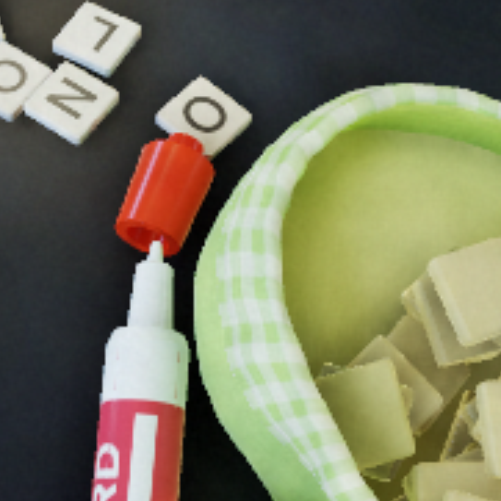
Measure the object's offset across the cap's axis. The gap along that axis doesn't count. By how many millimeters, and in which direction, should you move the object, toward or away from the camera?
6.7 mm away from the camera

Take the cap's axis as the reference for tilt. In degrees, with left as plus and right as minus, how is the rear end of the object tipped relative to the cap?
-16°

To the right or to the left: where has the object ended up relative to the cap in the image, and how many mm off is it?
To the right, 2.4 mm

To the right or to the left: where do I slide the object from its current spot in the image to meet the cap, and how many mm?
To the left, 2.4 mm
